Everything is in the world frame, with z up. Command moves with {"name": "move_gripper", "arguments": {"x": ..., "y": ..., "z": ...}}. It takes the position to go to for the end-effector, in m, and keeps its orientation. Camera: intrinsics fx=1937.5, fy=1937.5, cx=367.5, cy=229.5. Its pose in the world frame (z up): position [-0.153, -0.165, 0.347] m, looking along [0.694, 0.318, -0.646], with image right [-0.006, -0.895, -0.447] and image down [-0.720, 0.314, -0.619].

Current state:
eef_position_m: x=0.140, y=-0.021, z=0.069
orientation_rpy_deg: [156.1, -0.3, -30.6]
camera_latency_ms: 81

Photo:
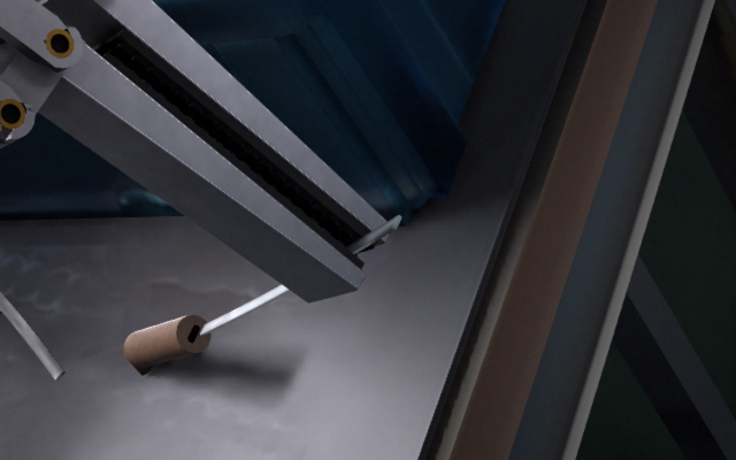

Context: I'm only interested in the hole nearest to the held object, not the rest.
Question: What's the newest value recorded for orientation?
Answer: [156.1, -0.3, -30.6]

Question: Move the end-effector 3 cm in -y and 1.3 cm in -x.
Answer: {"name": "move_gripper", "arguments": {"x": 0.127, "y": -0.051, "z": 0.069}}
